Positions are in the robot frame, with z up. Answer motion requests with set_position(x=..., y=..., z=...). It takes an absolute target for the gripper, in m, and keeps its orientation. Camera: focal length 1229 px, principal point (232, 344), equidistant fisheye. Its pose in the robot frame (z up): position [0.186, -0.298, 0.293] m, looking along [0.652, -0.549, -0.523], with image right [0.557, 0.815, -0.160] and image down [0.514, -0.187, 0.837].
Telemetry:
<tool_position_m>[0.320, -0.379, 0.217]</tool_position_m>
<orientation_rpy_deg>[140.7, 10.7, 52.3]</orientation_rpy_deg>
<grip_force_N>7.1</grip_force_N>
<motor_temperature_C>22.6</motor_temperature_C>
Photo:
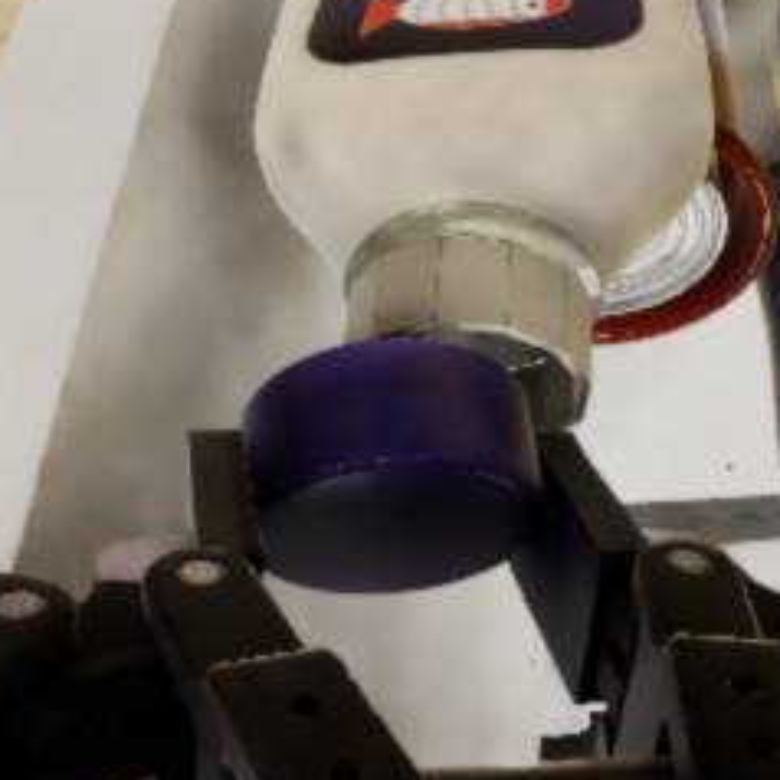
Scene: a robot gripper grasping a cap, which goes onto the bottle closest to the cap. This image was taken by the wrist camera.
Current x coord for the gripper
0.320
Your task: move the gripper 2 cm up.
set_position(x=0.320, y=-0.379, z=0.237)
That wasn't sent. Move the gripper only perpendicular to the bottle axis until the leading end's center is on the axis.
set_position(x=0.328, y=-0.371, z=0.217)
